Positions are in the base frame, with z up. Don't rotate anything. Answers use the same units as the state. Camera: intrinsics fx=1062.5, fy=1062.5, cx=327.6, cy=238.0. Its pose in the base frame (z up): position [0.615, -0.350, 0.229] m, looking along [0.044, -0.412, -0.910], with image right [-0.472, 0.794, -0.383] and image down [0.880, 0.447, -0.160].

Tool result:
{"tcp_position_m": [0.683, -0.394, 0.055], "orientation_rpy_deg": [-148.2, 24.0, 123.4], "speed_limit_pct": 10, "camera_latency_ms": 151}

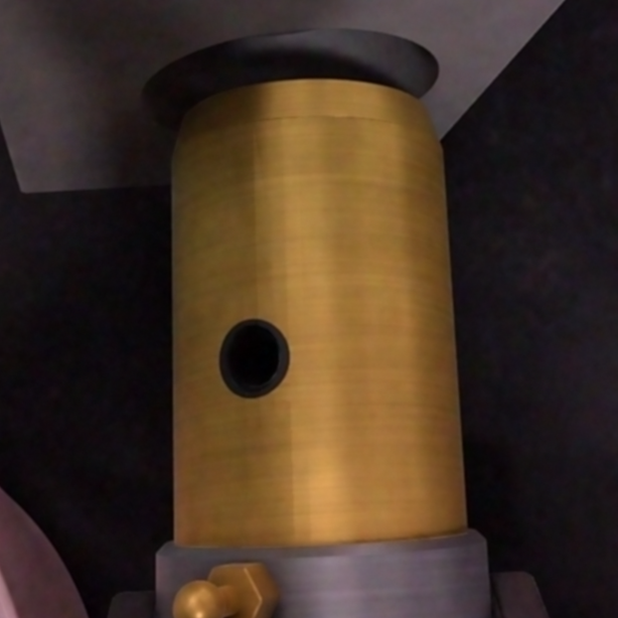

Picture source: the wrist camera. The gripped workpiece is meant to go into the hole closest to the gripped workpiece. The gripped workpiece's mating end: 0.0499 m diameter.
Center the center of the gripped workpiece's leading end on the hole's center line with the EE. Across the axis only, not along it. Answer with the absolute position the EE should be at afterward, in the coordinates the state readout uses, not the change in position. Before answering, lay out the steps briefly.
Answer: Now at [0.683, -0.394, 0.055]
Move by [-0.001, 0.002, 0.011]
x: 0.683 - 0.001 = 0.682
y: -0.394 + 0.002 = -0.392
z: 0.055 + 0.011 = 0.066
So: [0.682, -0.392, 0.066]

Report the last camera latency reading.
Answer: 151 ms
